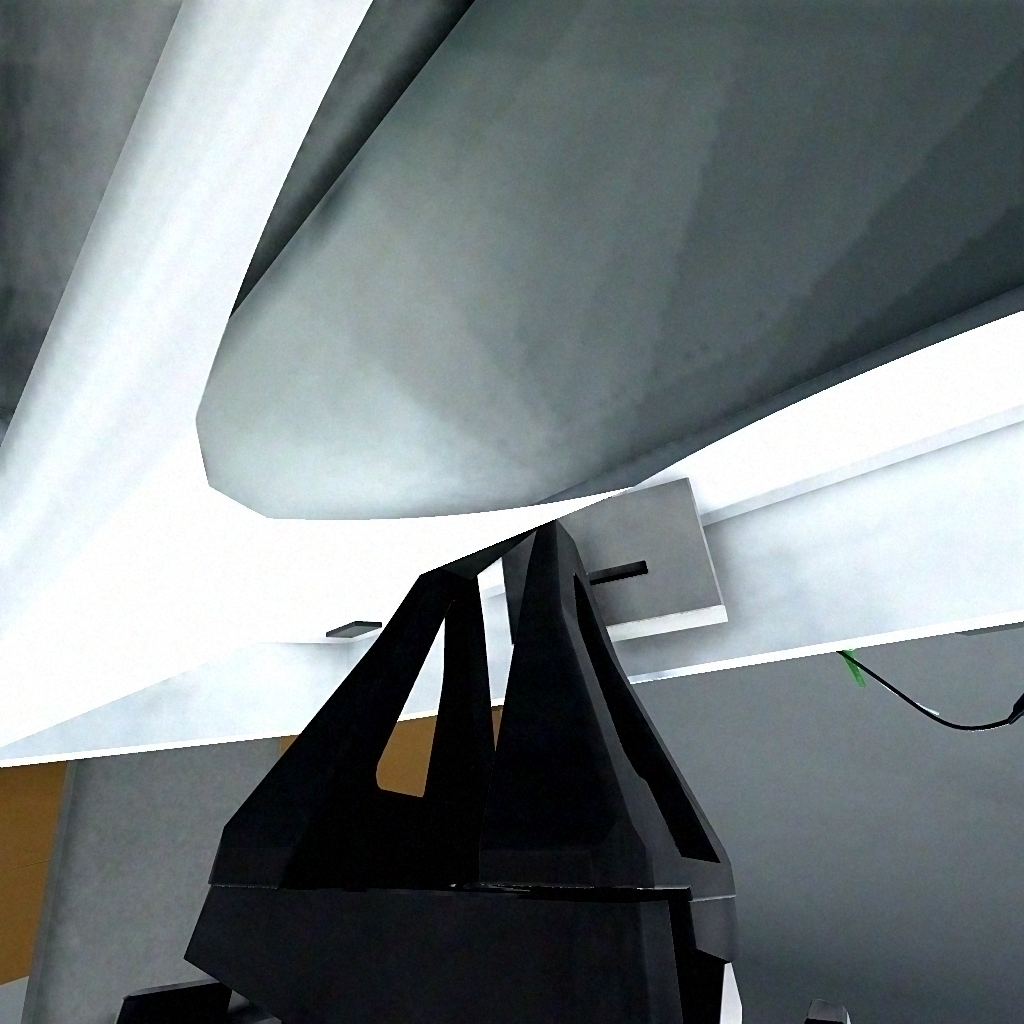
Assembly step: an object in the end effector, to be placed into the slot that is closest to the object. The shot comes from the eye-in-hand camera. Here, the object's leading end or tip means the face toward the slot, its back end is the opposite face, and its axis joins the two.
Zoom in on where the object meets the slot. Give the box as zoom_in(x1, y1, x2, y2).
zoom_in(390, 400, 750, 760)
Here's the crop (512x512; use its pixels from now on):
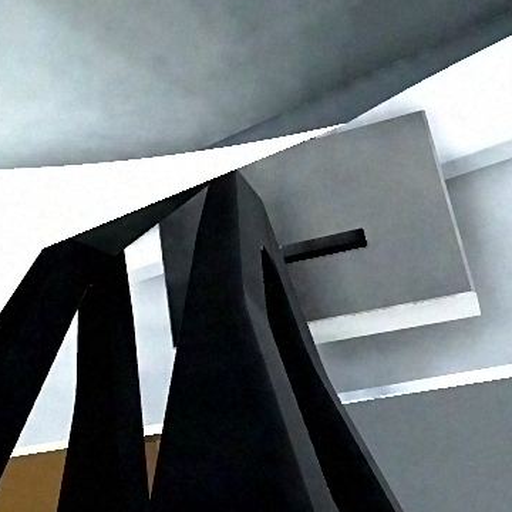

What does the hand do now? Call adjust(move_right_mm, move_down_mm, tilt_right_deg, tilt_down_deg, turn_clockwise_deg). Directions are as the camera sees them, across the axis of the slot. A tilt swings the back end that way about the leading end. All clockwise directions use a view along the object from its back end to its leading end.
adjust(19.7, 8.1, 3, 2, 23)

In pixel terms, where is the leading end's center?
(168, 208)

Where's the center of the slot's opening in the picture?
(288, 253)

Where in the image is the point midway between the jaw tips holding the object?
(164, 199)

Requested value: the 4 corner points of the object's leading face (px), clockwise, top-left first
(109, 246), (224, 158), (231, 168), (114, 256)

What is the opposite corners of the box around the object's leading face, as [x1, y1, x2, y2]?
[109, 158, 231, 256]

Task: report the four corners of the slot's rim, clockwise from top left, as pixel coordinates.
(215, 260), (363, 227), (367, 246), (218, 278)

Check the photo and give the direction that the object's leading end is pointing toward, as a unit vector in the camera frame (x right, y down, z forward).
[0.45, 0.32, 0.84]

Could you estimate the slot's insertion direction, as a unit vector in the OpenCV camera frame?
[0.39, 0.30, 0.87]

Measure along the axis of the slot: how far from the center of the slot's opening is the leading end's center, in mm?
11.4 mm

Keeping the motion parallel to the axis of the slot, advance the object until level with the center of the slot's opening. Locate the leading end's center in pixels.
(191, 222)
